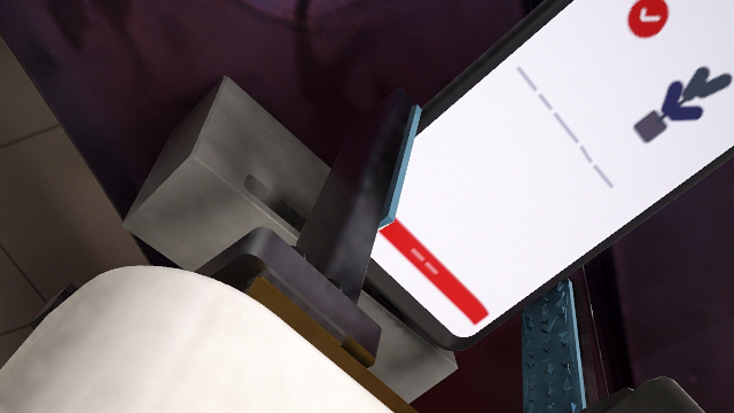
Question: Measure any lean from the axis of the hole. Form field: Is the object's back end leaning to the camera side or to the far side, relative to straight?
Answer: The back end leans 2.0° to the far side.
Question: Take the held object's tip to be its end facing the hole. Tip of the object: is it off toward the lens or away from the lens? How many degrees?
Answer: Toward the lens, 2.0°
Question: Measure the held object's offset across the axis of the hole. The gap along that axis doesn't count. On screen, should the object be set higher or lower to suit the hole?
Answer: higher
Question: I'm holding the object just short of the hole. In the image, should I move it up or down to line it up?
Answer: up
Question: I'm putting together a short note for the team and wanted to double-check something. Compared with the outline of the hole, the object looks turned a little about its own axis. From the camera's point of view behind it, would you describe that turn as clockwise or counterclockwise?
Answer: Clockwise
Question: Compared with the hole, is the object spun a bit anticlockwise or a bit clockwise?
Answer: clockwise
